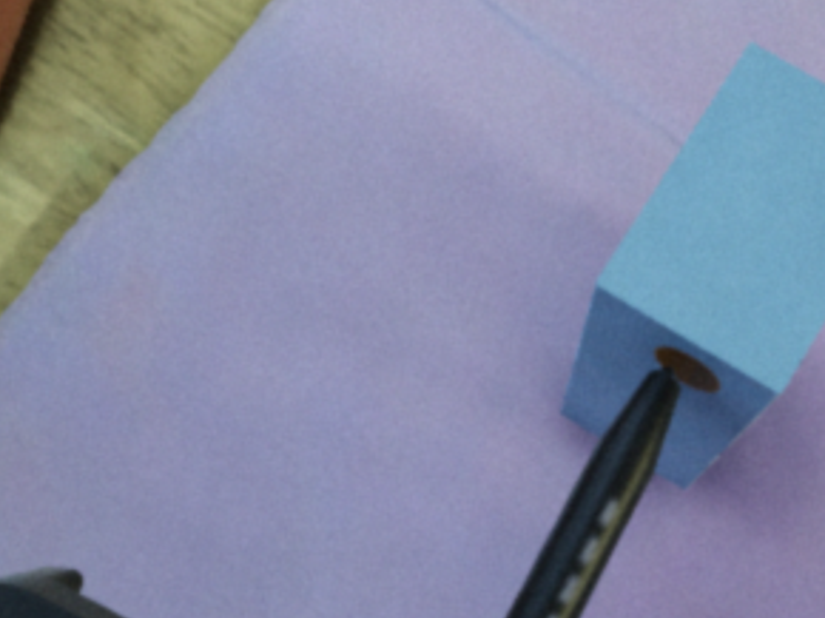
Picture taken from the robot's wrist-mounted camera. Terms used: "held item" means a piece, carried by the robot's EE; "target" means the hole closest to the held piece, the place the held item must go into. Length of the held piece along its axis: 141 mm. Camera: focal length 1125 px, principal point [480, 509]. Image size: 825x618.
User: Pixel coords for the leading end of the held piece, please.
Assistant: [672, 365]
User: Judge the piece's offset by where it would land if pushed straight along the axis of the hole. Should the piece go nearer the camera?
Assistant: No
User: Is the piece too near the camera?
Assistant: Yes
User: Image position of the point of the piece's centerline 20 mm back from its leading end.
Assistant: [616, 474]
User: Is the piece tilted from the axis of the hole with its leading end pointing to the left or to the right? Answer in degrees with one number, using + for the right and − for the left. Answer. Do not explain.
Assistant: -4.5
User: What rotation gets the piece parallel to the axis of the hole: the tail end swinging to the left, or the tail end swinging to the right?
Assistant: left
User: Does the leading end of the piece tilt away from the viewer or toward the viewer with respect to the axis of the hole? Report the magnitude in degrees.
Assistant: 3.2° toward
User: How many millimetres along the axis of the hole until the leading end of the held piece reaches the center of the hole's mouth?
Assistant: 1 mm
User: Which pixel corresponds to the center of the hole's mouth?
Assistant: [686, 369]
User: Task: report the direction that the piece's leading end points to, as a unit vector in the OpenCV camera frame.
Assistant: [0.46, -0.88, 0.09]
